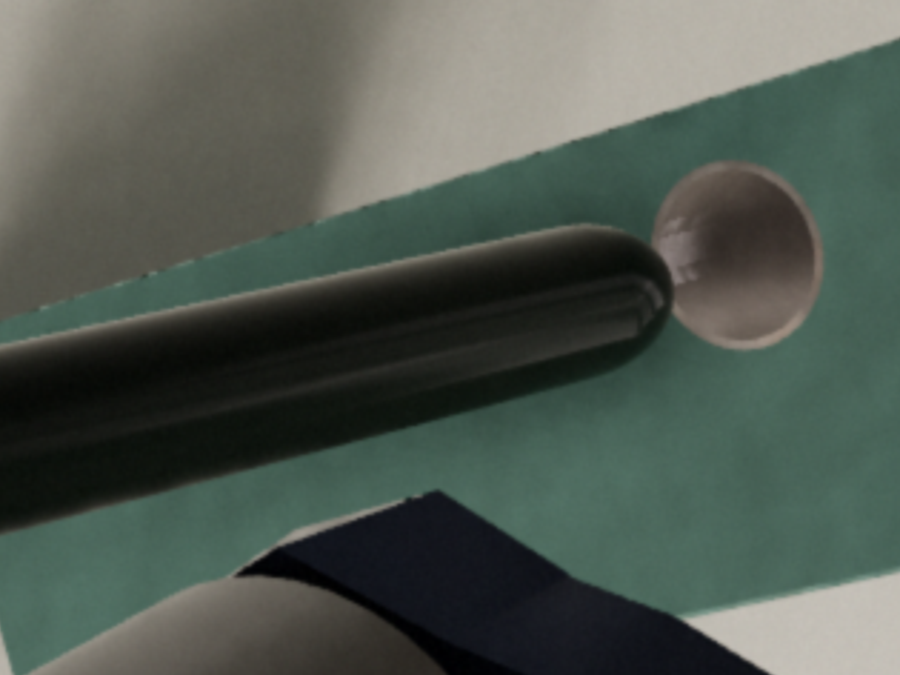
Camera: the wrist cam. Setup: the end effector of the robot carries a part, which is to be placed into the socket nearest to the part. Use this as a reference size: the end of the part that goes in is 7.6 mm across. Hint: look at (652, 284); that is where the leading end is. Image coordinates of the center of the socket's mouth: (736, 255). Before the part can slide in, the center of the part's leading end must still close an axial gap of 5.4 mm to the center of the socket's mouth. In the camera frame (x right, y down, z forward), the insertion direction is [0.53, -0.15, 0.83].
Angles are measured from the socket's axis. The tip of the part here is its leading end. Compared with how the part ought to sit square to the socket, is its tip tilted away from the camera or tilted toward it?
Toward it
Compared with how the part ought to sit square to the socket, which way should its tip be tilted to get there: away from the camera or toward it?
Away from the camera
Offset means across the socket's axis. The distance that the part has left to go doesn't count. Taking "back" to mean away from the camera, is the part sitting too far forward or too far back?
too far back
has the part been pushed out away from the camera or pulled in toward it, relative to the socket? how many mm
pushed out away from the camera, 2 mm
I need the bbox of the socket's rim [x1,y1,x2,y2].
[659, 169, 814, 340]
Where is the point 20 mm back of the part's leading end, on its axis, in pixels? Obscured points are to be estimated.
(394, 345)
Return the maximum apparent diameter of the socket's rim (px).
173
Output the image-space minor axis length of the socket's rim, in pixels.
153
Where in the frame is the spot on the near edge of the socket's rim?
(810, 232)
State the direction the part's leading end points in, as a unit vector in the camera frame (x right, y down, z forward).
[0.65, -0.15, 0.74]
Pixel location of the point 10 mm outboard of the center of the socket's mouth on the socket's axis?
(644, 283)
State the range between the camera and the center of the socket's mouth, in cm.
17.9 cm
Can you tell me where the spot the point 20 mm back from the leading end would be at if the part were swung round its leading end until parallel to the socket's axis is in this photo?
(446, 347)
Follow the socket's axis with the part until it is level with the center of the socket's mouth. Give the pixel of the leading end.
(702, 269)
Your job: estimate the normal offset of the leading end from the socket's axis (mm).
2
